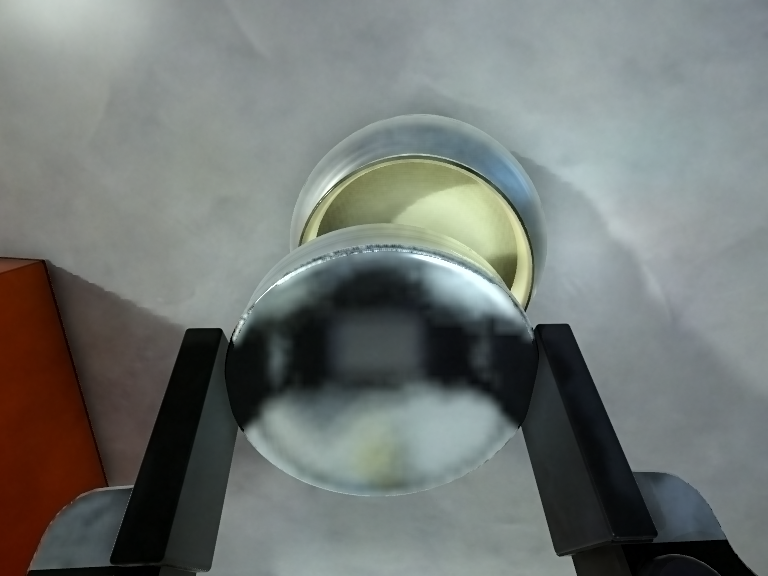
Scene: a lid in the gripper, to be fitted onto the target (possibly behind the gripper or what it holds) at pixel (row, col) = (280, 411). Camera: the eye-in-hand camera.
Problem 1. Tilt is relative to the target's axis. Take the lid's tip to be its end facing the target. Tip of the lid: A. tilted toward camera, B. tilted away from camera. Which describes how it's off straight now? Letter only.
A

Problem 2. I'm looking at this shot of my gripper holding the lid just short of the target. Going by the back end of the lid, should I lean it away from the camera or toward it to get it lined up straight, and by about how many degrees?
Toward the camera, 4°

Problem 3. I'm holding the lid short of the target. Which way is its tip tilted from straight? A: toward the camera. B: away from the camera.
A

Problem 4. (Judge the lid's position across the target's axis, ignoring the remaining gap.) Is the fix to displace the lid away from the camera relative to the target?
No

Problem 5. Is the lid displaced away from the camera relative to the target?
Yes

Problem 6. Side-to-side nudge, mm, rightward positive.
3.9 mm

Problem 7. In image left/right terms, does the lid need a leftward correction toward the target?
No

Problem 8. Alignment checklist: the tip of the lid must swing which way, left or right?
right

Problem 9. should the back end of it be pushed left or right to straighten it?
left
